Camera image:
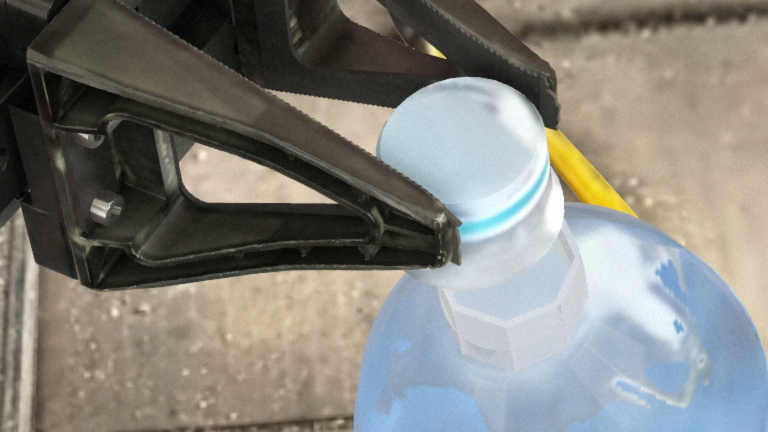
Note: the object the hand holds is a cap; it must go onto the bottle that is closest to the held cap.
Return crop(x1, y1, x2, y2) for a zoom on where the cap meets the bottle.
crop(330, 92, 670, 432)
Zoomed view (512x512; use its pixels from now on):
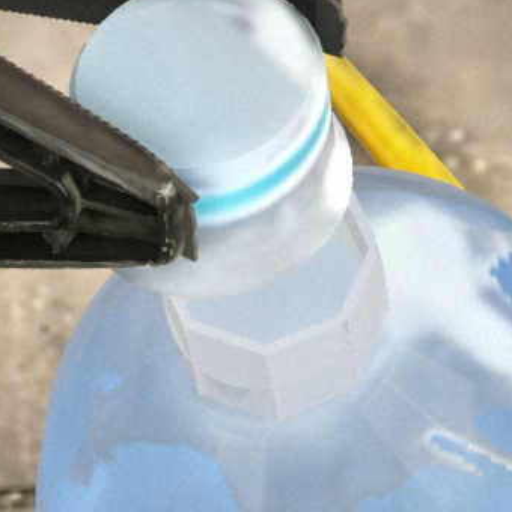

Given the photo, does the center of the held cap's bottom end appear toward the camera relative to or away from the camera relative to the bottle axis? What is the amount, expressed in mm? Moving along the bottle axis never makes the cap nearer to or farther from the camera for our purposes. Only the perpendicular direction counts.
Away, 4.1 mm

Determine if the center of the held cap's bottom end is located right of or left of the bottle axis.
Left

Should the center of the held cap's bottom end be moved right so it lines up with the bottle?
Yes

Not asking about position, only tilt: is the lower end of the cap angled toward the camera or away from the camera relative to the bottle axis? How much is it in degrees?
Toward, 8°

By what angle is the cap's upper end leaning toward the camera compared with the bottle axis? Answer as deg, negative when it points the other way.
-8
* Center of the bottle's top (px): (264, 253)
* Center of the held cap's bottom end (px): (214, 184)
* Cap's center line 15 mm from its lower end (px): (201, 112)
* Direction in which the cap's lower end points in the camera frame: [0.13, 0.57, 0.81]
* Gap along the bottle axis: 12.7 mm
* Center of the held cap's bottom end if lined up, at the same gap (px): (255, 207)
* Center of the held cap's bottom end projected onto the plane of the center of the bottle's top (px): (223, 231)
